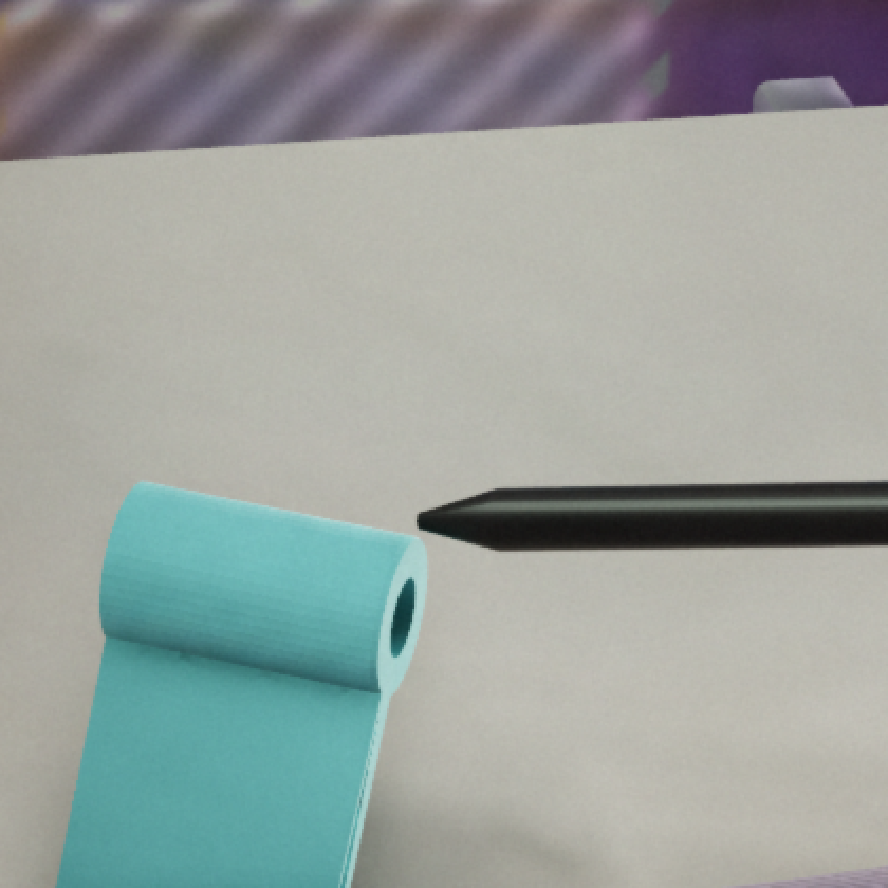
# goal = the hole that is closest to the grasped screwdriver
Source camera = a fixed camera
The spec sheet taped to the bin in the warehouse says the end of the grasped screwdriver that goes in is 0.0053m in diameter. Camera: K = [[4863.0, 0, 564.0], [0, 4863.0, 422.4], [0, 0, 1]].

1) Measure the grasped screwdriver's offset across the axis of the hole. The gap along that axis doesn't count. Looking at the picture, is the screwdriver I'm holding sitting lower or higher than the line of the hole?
higher
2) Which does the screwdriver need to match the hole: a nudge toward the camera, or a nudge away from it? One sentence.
It needs a nudge away from the camera.
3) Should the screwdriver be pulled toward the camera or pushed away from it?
pushed
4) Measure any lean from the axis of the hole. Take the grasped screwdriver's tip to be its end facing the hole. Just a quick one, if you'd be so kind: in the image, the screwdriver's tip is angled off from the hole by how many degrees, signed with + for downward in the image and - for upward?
+12°
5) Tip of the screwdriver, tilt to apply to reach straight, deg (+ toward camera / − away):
4°
